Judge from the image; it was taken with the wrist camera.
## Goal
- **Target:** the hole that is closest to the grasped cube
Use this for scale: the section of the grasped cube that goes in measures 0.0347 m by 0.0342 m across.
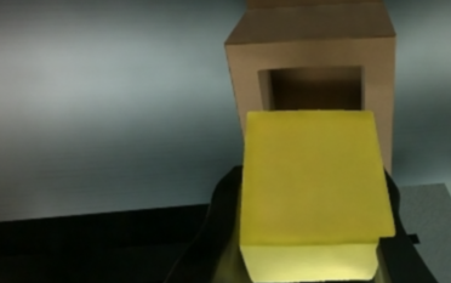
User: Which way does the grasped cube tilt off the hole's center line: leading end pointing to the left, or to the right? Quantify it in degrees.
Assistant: 6 deg left
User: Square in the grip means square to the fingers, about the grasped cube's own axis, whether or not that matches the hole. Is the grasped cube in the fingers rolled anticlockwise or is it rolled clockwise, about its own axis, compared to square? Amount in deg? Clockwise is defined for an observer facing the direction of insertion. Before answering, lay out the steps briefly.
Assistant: Across its leading end, its midline runs from (252, 142) to (365, 142)
Square in the fingers, that would run from (252, 145) to (365, 139)
So it's rolled about 5° clockwise
Answer: 5 deg clockwise
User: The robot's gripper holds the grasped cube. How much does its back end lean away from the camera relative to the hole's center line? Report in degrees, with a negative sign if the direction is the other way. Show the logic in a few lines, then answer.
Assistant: If it were straight, the grasped cube would be seen about 37° from end-on
It's seen about 59° from end-on
Its back end leans 59 - 37 = 22° further from the camera, so its leading end points nearer to the camera
Answer: 22
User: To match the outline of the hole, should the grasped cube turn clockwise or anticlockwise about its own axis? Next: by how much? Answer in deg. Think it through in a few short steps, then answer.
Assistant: Across its leading end, its midline runs from (252, 142) to (365, 142)
Matched to the hole, that would run from (252, 146) to (365, 138)
So it's rolled about 6° clockwise
Answer: 6 deg anticlockwise
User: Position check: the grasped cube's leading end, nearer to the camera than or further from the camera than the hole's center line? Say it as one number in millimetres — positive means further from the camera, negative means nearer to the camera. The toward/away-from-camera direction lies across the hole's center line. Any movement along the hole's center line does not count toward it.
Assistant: -6.8
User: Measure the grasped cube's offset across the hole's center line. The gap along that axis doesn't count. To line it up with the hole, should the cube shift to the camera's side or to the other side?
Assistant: the other side
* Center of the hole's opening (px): (313, 112)
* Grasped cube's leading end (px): (309, 142)
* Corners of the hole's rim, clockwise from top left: (256, 68), (364, 64), (365, 151), (269, 153)
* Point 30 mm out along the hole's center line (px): (308, 164)
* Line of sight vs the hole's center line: 32 deg
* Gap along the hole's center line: 27.7 mm
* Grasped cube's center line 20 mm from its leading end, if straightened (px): (304, 189)
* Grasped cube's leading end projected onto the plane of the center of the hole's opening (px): (313, 96)
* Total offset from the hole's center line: 6.8 mm
